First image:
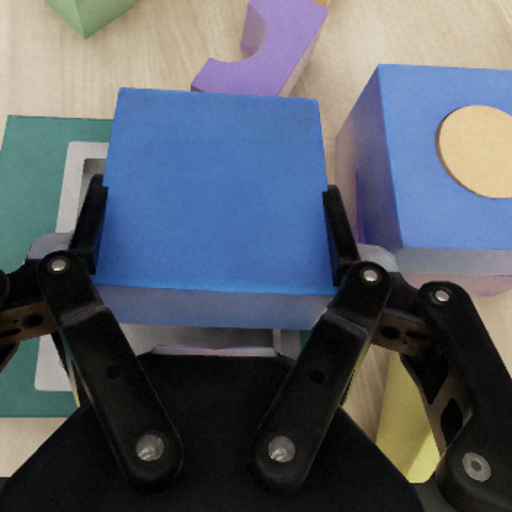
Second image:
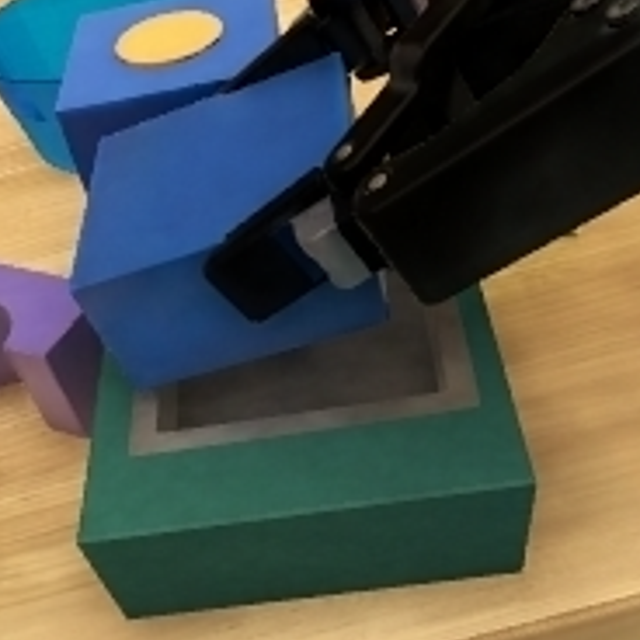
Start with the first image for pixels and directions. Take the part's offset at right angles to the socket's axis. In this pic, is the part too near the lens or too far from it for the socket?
Too far
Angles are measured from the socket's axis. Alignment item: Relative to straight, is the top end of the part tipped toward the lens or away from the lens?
The top end is tipped 9.5° away from the lens.
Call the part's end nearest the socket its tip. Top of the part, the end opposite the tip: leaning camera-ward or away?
Away
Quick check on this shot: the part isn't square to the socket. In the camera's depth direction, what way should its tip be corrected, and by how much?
Away from the camera, 9.5°
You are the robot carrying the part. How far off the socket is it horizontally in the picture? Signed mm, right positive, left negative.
+12.9 mm
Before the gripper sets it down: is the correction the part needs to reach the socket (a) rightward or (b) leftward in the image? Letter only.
b
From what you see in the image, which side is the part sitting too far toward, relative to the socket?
The right
